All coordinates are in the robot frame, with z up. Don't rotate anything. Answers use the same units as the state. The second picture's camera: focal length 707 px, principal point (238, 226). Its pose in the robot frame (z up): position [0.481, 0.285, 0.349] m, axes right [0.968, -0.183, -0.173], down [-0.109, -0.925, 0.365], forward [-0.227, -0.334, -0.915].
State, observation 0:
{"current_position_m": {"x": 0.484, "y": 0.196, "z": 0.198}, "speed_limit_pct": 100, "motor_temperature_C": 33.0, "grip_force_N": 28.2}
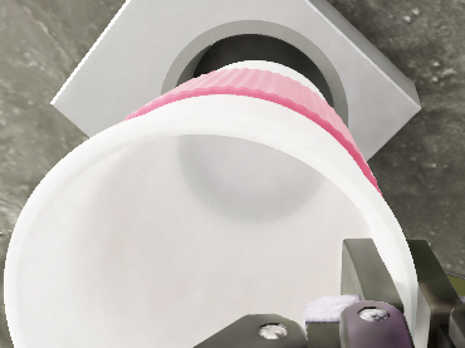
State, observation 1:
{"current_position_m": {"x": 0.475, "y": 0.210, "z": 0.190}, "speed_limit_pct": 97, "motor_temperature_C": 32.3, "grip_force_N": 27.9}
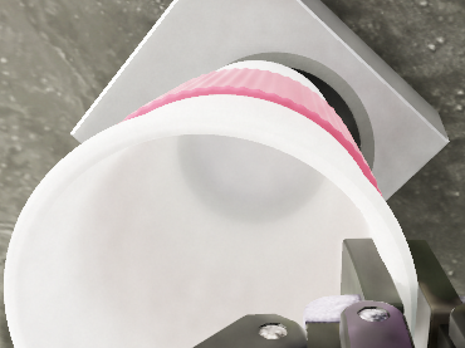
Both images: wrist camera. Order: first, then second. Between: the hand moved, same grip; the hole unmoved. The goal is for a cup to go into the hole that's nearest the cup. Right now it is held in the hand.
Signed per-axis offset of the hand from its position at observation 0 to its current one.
{"x": -0.009, "y": 0.014, "z": -0.008}
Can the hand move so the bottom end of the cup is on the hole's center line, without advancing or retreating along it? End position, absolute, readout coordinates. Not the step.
{"x": 0.482, "y": 0.204, "z": 0.190}
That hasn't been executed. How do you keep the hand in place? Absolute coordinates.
{"x": 0.475, "y": 0.210, "z": 0.190}
